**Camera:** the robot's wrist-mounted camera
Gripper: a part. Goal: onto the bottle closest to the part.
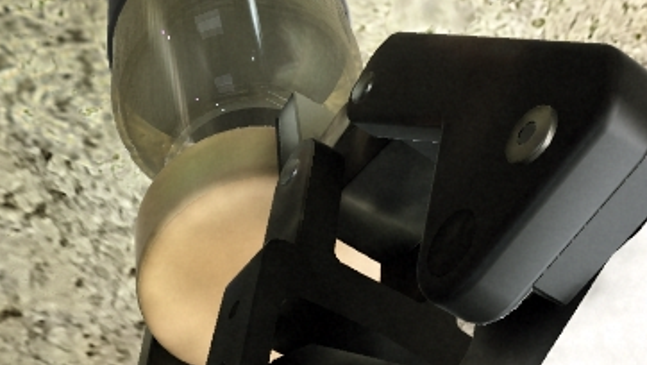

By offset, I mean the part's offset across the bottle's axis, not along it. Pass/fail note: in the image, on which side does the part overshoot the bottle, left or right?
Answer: Left
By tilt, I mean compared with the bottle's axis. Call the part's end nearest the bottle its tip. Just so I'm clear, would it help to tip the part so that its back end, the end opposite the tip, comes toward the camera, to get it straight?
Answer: No
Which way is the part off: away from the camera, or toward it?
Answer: toward
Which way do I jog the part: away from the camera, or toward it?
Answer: away
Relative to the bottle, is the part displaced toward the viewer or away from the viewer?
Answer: Toward the viewer
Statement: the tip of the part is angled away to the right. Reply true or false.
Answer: false
